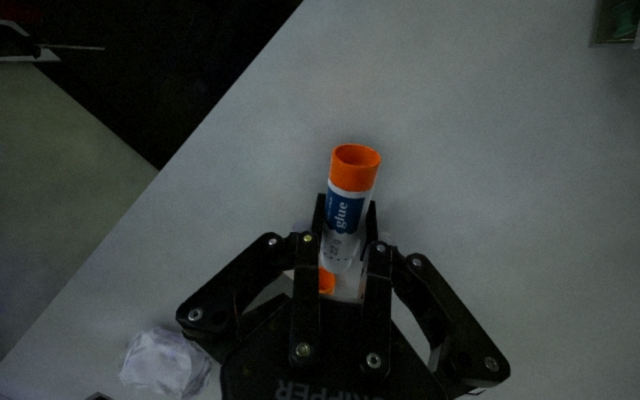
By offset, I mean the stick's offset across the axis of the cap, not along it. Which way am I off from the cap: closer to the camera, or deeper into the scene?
Closer to the camera.
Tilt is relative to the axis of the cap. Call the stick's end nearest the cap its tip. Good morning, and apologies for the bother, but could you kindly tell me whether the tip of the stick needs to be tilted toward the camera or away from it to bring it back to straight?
Toward
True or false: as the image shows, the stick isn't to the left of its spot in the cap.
True
